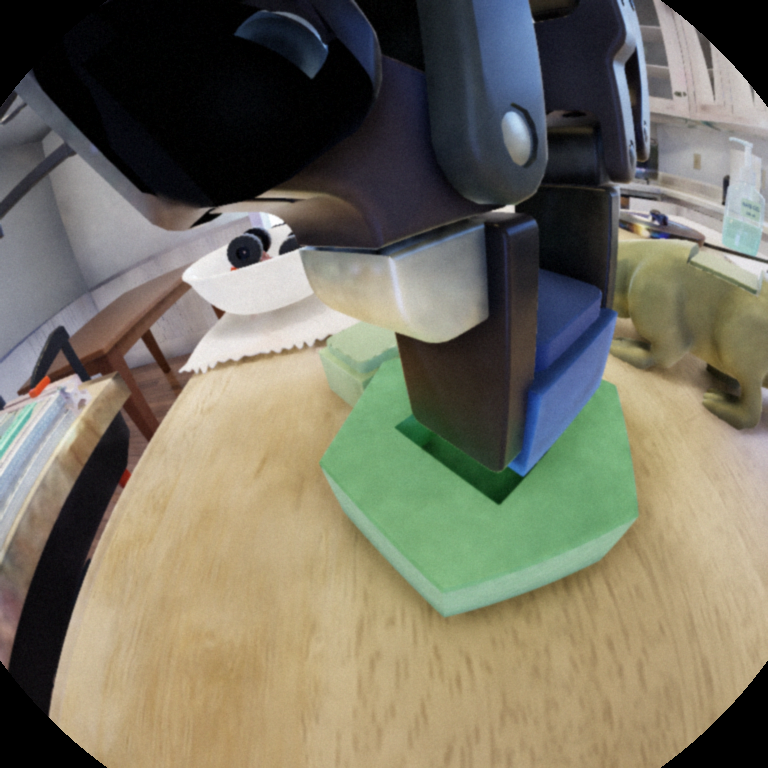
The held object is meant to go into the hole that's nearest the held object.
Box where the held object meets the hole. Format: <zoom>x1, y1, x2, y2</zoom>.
<zoom>270, 280, 640, 650</zoom>
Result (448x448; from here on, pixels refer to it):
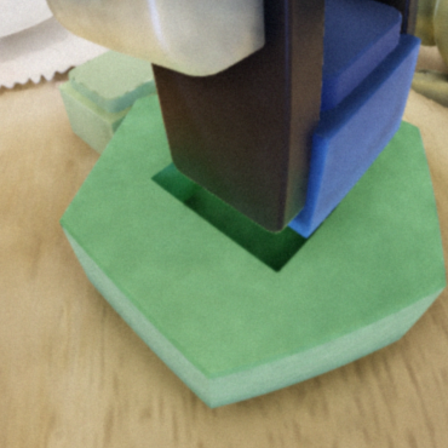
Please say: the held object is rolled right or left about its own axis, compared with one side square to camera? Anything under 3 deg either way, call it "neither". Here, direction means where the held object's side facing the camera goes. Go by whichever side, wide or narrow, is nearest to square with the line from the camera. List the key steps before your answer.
Across its leading end, its midline runs from [225, 100] to [361, 176]
Square to the camera, that would run from [204, 127] to [372, 142]
So it's rolled about 33° left
Answer: left
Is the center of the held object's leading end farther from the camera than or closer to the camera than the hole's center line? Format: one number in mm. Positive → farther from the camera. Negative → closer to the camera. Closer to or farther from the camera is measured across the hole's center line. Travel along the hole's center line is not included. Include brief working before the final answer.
Leading end at [288, 134], hole at [264, 172]
Gap along the axis ≈ 10.7 mm
Pushed straight in, it lands at [283, 175]
Its miss has a component of 2.1 px closer to the camera
Scale that way ≈ 3.55 px/mm
Offset = 2.1 / 3.55 = 0.6 mm
Answer: -0.6
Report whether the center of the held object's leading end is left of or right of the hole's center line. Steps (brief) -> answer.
Leading end at [288, 134], hole at [264, 172]
Gap along the axis ≈ 10.7 mm
Pushed straight in, it lands at [283, 175]
Its miss has a component of 20.0 px right
Scale that way ≈ 4.89 px/mm
Offset = 20.0 / 4.89 = 4.1 mm
Answer: right
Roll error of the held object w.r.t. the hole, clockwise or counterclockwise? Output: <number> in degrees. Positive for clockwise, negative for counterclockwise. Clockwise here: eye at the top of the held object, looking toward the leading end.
+2
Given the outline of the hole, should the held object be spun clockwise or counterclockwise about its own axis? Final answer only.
counterclockwise
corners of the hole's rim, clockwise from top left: [149, 178], [252, 104], [370, 163], [277, 273]
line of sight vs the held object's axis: 49 deg
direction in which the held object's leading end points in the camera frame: [0.18, 0.76, 0.62]
